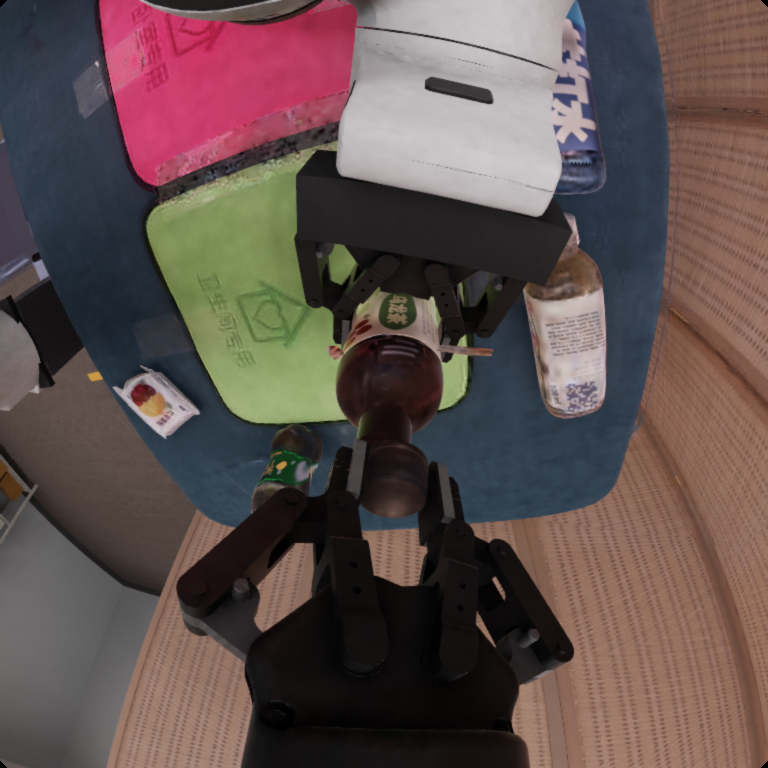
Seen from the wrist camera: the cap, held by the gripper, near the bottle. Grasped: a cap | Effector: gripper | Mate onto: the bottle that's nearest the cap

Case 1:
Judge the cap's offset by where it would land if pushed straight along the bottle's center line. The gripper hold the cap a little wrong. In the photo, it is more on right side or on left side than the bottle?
Right side
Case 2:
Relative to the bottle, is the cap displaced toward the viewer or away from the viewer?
Away from the viewer
